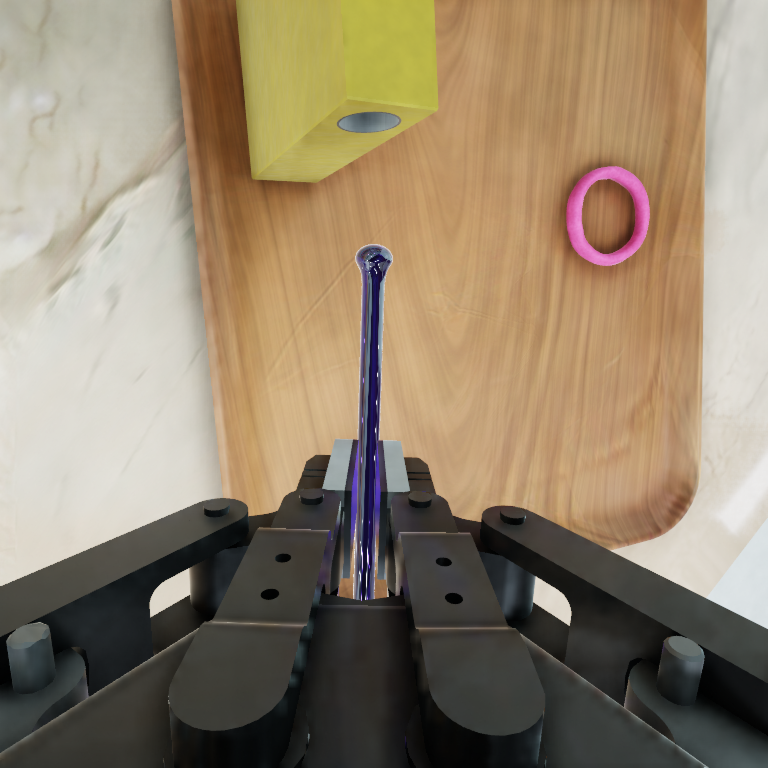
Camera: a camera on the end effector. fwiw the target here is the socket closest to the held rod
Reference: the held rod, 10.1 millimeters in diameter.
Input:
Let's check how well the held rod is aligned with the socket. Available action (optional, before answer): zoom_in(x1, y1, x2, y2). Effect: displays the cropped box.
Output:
zoom_in(180, 20, 570, 410)
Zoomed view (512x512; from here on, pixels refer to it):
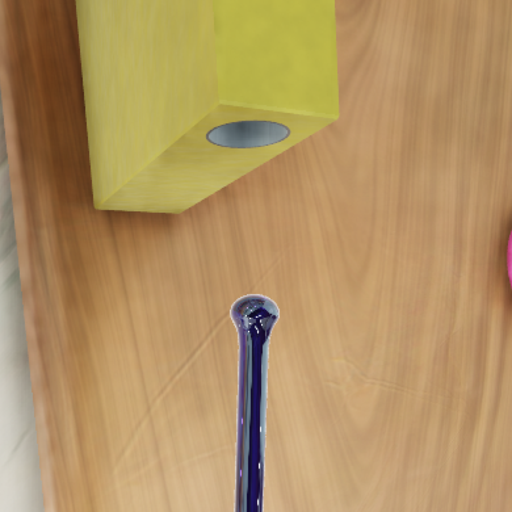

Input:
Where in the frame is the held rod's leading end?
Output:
(255, 294)

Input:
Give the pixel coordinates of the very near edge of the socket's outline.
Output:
(247, 121)

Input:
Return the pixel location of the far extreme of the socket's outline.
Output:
(248, 147)

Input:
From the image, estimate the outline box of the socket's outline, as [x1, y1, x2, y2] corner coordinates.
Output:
[209, 121, 287, 147]

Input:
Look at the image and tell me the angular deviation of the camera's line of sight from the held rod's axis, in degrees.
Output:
83.6

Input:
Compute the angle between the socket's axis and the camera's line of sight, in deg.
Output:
73.0

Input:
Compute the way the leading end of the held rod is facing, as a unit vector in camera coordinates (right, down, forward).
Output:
[0.03, -0.99, -0.14]

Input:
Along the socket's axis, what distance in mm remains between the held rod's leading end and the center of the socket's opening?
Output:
28.3 mm

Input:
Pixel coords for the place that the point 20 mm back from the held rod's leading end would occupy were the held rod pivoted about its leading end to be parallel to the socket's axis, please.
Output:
(261, 392)

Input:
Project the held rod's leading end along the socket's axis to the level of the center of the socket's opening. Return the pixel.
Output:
(246, 149)

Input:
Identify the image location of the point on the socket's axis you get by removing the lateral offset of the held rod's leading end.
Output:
(257, 289)

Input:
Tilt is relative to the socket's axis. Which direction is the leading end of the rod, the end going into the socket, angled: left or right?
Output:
right

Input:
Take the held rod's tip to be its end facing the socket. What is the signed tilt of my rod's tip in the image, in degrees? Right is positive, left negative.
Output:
5.2°

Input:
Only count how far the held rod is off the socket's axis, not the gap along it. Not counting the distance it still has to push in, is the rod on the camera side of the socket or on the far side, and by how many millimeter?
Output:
On the far side, 8.5 mm.

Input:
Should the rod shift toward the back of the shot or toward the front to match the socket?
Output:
Toward the front

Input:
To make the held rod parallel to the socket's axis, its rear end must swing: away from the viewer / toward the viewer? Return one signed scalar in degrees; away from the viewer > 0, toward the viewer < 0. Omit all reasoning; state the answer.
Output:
0.6
